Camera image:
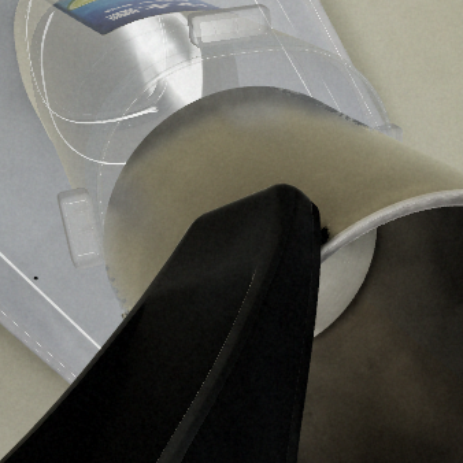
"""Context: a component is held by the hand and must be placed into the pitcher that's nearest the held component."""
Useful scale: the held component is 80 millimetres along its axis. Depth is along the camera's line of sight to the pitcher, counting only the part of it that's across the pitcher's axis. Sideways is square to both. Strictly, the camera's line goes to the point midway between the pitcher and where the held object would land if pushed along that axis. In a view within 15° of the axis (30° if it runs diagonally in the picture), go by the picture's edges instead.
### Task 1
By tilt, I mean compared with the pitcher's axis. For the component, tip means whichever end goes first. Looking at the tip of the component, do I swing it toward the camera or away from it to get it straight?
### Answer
Toward

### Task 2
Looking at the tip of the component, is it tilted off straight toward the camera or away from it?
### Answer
Away

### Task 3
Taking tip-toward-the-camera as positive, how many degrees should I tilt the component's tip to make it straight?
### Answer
4 degrees

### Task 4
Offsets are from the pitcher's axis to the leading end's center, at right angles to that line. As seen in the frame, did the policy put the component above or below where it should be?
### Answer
Below
